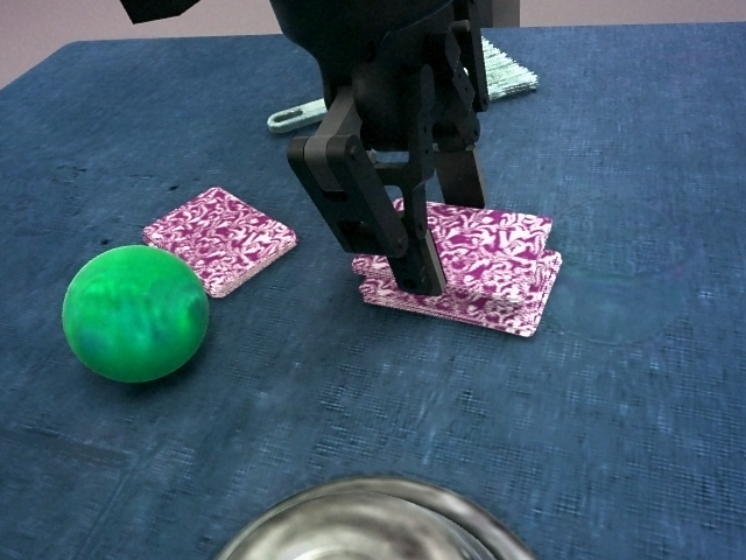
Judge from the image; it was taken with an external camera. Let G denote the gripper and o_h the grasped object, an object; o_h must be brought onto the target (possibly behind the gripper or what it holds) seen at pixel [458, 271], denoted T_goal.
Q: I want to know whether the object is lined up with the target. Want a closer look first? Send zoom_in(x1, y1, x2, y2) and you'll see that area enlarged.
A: zoom_in(260, 80, 600, 420)
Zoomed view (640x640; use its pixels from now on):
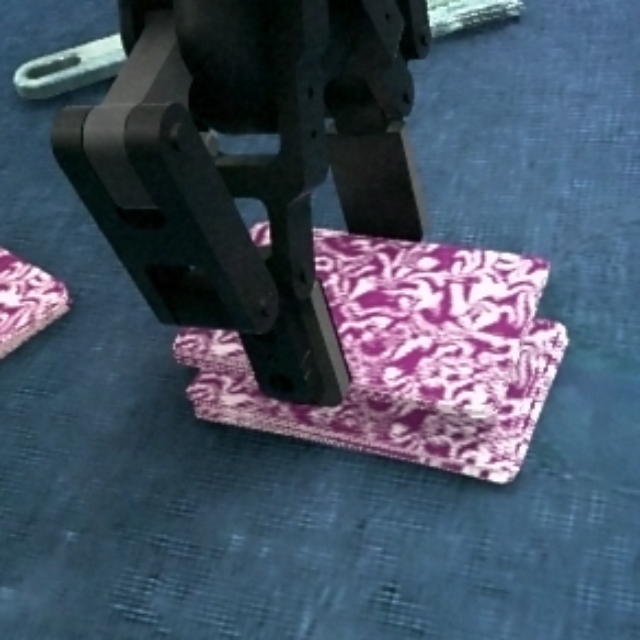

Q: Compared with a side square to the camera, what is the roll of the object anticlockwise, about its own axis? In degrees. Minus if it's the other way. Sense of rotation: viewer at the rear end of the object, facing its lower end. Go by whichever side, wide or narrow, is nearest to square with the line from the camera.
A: -24

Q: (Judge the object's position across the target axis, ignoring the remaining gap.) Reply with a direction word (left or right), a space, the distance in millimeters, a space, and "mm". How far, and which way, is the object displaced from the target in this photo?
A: left 2.1 mm

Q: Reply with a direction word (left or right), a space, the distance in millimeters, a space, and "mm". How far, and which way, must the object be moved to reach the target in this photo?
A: right 2.1 mm

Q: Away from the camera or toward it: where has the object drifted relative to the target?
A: Away from it

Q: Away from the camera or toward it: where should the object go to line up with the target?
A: Toward it

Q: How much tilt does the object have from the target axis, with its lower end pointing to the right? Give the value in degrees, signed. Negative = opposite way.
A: 2

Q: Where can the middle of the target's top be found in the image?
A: (373, 360)

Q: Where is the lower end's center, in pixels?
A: (361, 317)

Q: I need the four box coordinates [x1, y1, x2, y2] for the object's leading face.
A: [173, 234, 551, 422]

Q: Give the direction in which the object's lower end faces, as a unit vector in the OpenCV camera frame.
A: [0.19, 0.71, 0.68]

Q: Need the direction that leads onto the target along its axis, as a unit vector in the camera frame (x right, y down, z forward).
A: [0.16, 0.71, 0.68]

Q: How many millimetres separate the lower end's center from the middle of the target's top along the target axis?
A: 11.2 mm

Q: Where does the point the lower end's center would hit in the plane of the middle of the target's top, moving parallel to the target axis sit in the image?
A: (364, 347)
